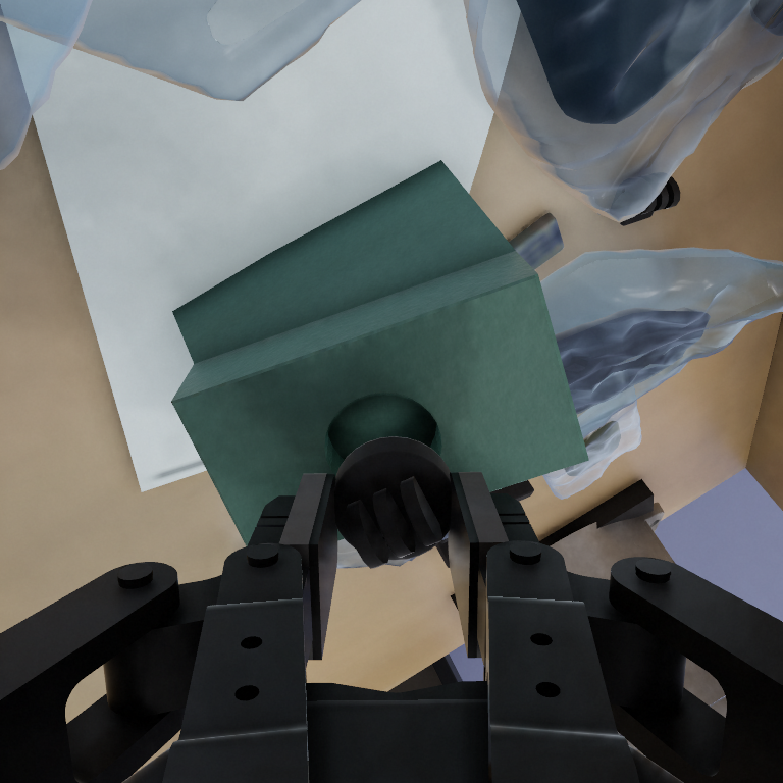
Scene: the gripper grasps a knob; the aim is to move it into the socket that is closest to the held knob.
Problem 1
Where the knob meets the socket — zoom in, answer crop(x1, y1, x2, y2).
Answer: crop(260, 280, 540, 560)
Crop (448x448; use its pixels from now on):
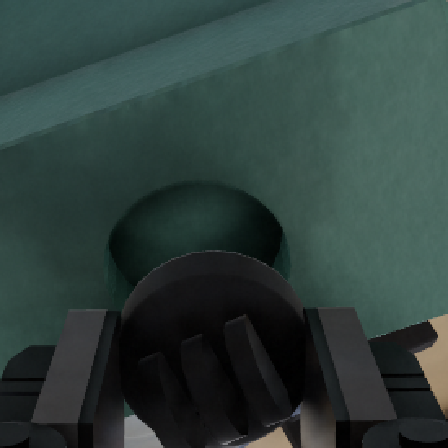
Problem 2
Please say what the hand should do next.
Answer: Move the knob 1.6 mm to the left and 5.3 mm toward the viewer. Then slide it straight in.
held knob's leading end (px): (213, 334)
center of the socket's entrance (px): (197, 267)
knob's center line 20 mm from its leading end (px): (215, 415)
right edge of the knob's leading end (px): (309, 328)
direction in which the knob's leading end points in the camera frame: [-0.01, -0.38, 0.92]
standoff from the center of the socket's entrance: 10.6 mm
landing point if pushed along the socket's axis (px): (210, 298)
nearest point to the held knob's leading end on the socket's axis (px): (199, 302)
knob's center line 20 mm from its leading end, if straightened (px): (220, 416)
